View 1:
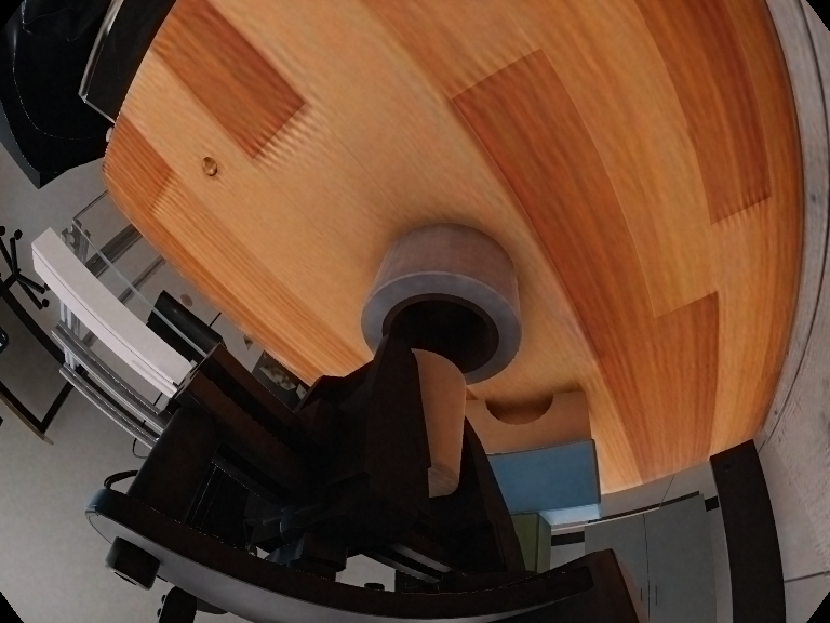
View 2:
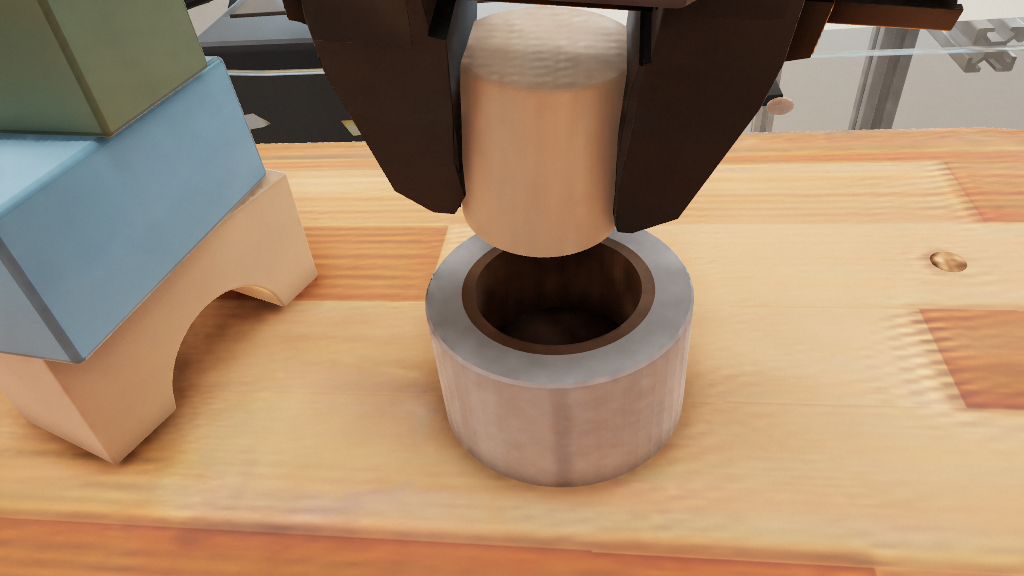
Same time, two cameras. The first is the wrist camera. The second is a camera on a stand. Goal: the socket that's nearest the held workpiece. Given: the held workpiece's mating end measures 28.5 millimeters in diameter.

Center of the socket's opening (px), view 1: [439, 339]
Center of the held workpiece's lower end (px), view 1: [417, 383]
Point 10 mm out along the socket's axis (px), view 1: [435, 365]
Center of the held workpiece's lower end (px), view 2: [541, 206]
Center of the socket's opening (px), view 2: [557, 285]
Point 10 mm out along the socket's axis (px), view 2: [554, 241]
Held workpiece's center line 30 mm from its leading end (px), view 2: [545, 46]
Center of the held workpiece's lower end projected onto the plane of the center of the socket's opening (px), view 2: [544, 258]
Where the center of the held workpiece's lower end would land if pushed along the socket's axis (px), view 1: [423, 353]
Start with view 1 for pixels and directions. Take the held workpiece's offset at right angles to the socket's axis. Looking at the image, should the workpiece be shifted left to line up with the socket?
No
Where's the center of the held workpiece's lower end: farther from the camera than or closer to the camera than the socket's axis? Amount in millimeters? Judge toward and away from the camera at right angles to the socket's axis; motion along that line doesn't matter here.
Farther, 8 mm
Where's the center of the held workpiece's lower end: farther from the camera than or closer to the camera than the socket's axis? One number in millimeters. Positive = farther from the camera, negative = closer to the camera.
8
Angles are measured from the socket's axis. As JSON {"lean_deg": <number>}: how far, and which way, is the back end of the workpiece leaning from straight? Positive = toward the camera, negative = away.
{"lean_deg": 5.7}
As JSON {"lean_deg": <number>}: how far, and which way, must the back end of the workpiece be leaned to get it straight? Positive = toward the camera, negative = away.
{"lean_deg": -5.7}
